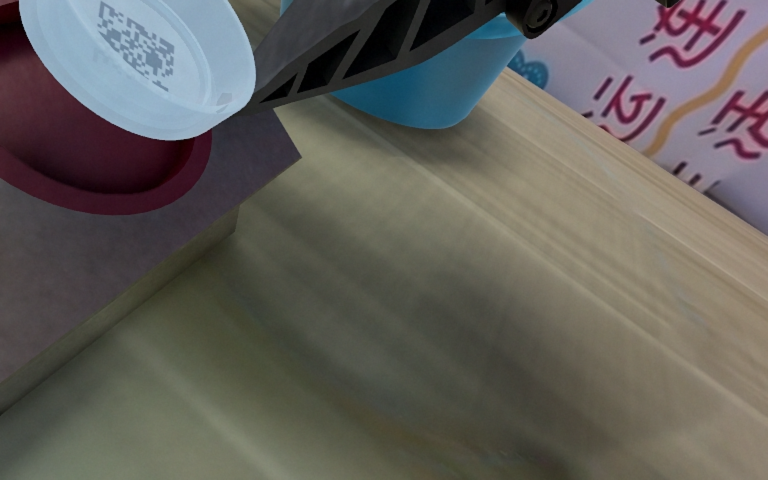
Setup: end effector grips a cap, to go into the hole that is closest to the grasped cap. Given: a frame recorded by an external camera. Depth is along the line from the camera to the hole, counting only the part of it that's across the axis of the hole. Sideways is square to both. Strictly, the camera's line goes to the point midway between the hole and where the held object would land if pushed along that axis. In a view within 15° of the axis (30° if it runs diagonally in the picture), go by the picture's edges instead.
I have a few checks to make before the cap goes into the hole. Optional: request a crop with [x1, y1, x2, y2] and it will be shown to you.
[0, 0, 350, 350]
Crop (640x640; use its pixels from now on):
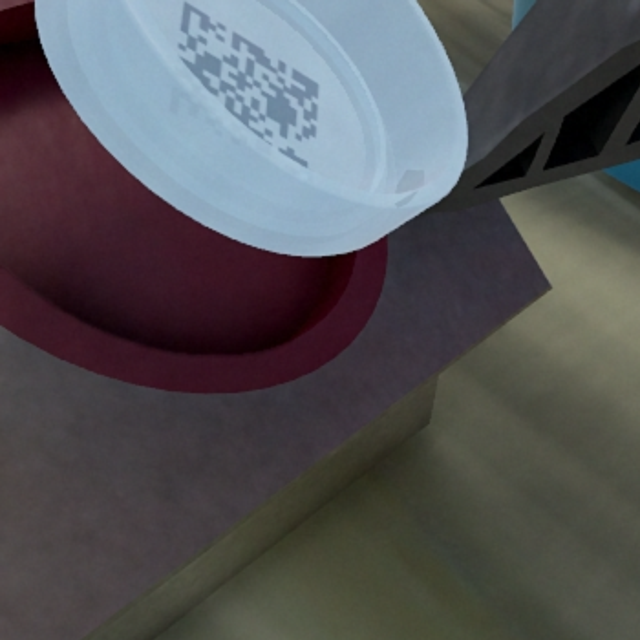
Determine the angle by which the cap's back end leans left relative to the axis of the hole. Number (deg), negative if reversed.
-1
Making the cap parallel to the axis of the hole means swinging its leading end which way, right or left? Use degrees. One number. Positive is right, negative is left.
1
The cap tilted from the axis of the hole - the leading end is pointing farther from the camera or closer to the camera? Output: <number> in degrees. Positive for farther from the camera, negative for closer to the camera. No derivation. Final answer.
-8
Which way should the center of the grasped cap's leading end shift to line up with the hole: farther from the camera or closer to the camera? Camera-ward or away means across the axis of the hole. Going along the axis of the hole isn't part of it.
closer
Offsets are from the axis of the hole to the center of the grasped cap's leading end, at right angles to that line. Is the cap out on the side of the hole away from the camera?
Yes
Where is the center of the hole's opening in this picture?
[184, 183]
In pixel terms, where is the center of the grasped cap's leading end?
[247, 102]
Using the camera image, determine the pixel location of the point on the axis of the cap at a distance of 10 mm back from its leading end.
[305, 47]
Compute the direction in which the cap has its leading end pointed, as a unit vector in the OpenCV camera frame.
[-0.83, 0.27, 0.49]
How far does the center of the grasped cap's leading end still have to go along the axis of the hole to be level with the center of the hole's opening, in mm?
11.0 mm
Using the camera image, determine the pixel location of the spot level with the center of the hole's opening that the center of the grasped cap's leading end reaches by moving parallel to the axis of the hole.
[202, 149]
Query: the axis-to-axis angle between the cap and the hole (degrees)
8 degrees
